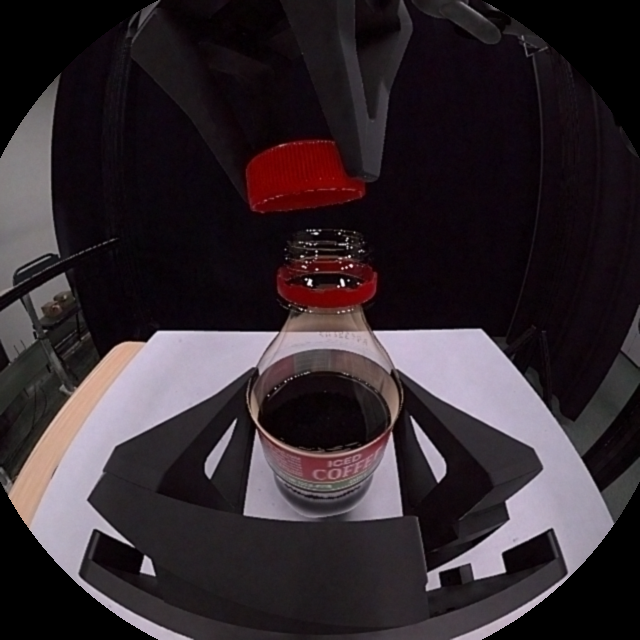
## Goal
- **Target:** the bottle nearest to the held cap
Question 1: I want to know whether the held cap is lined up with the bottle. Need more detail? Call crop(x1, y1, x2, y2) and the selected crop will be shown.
crop(200, 50, 460, 310)
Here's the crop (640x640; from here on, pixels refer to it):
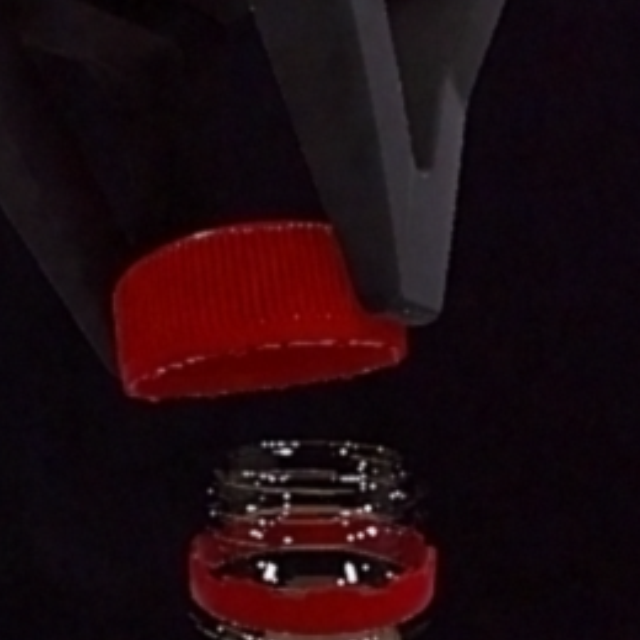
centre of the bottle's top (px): (313, 456)
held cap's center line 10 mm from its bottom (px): (254, 288)
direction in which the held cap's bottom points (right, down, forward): [0.13, 0.94, 0.33]
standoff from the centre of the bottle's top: 9.7 mm
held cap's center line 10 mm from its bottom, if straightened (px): (265, 284)
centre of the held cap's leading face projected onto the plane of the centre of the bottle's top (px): (267, 463)
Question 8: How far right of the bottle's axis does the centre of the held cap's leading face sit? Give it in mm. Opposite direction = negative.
-5.2
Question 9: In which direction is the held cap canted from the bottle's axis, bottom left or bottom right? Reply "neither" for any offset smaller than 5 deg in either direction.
right
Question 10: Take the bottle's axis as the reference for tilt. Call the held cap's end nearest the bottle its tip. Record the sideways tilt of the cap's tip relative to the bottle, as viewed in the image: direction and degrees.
Right, 7°
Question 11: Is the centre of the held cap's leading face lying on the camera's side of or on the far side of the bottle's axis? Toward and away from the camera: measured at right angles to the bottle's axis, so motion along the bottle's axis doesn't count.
camera's side
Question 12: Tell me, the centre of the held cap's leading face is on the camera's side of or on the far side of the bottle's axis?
camera's side
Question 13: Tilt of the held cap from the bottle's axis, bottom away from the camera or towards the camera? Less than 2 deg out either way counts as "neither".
towards
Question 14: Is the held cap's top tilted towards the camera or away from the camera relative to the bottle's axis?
away
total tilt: 12 deg
